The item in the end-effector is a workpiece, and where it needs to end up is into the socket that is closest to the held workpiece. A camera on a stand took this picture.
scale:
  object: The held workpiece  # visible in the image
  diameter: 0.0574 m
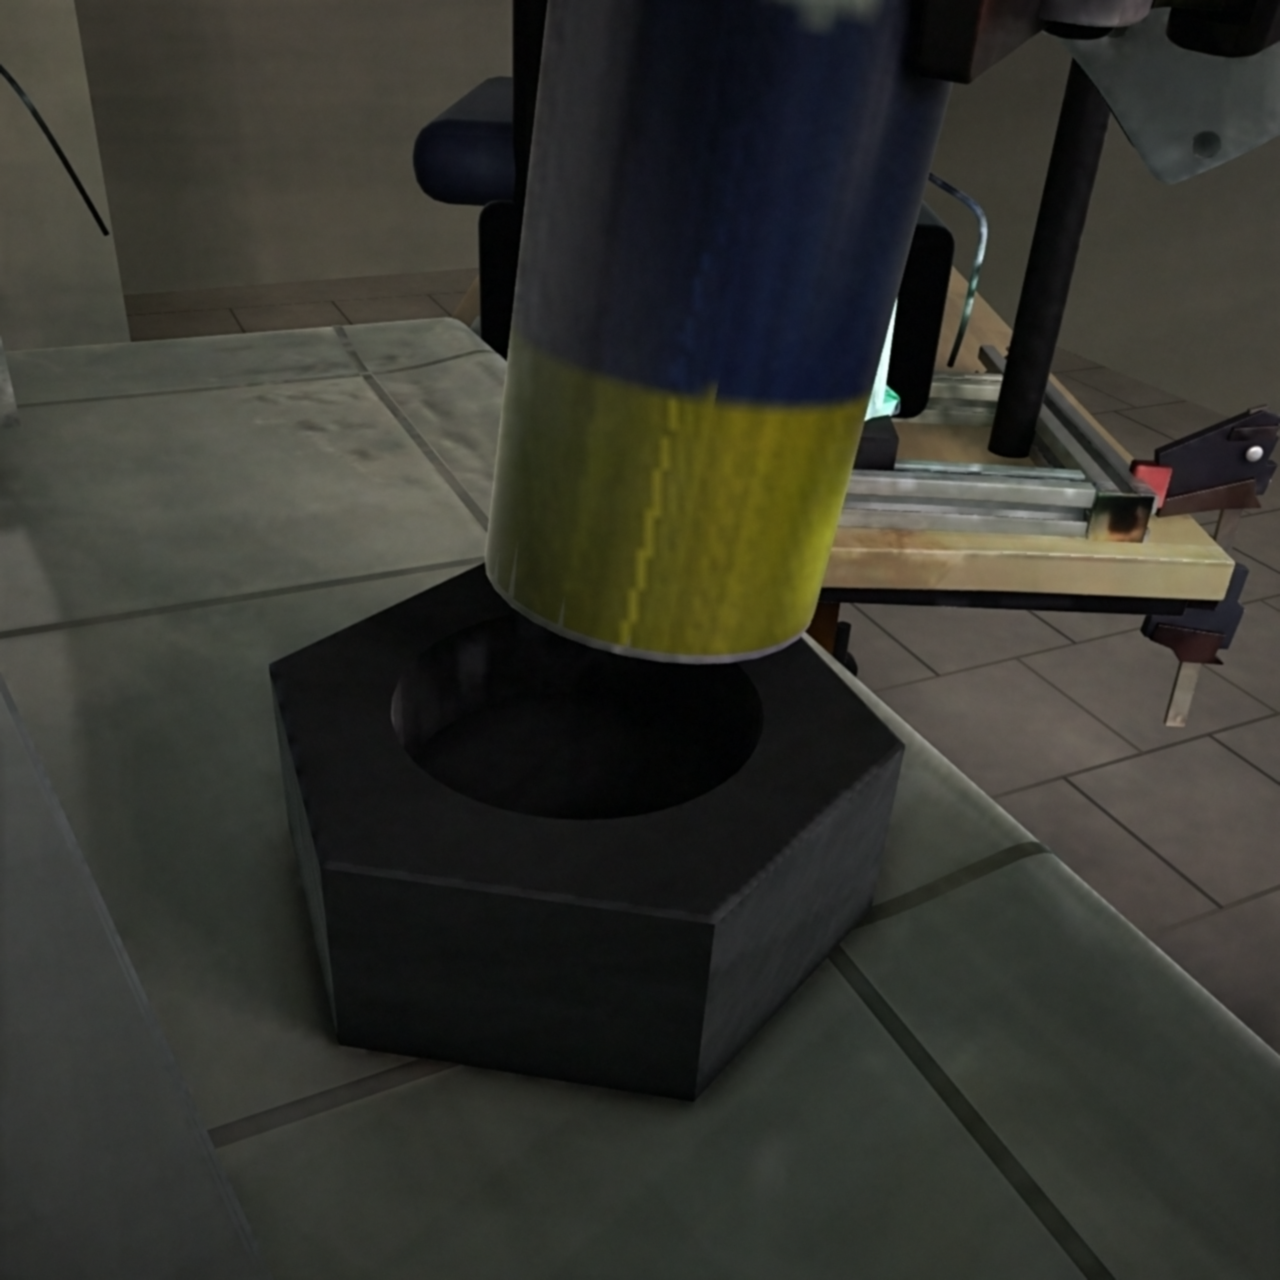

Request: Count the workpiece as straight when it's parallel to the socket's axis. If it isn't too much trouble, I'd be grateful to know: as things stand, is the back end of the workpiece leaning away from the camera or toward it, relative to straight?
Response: Away
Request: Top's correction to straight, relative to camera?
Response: 3° toward the camera.
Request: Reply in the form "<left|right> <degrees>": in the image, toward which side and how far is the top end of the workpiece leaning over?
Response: right 6
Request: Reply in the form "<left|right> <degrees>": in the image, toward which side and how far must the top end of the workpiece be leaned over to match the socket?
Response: left 6
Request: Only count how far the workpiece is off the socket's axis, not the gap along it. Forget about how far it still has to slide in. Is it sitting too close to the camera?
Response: No
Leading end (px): (649, 581)
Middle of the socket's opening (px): (579, 700)
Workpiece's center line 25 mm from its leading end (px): (674, 445)
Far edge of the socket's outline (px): (587, 609)
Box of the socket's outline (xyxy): [392, 608, 762, 819]
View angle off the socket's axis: 56°
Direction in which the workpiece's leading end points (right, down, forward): [-0.16, 0.87, 0.47]
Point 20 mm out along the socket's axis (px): (582, 597)
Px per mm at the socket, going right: 5.9
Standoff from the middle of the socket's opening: 15.2 mm
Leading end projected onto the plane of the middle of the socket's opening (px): (644, 656)
